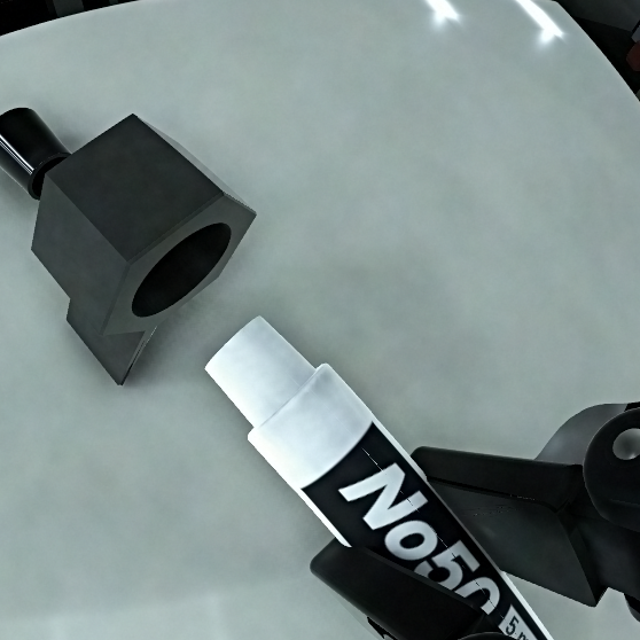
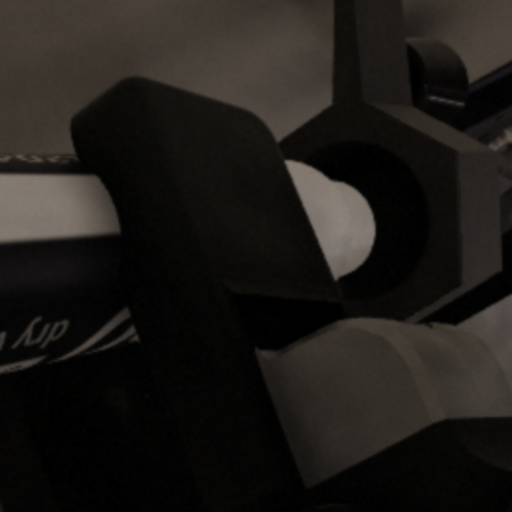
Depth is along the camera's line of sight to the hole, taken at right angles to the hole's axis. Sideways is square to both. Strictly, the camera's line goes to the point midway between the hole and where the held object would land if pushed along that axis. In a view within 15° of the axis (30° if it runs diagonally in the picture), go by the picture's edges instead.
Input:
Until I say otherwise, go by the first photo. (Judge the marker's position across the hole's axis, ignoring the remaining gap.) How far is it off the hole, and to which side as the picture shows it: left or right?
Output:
2 mm to the left
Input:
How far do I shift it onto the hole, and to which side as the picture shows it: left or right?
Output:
2 mm to the right
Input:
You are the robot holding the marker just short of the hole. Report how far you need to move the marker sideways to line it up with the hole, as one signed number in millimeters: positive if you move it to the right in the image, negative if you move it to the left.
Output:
+2 mm
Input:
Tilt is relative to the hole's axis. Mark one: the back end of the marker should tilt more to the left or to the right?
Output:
left
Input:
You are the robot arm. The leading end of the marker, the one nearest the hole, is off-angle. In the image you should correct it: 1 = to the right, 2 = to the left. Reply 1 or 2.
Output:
1
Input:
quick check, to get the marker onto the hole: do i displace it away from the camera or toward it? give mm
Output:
away from the camera, 2 mm
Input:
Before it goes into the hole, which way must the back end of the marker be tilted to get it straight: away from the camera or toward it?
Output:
The back end must be tilted 3° toward the camera.
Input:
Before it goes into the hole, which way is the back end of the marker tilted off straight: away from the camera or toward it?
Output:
The back end is tilted 3° away from the camera.
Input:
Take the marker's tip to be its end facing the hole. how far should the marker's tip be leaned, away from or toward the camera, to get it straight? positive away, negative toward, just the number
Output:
+3°
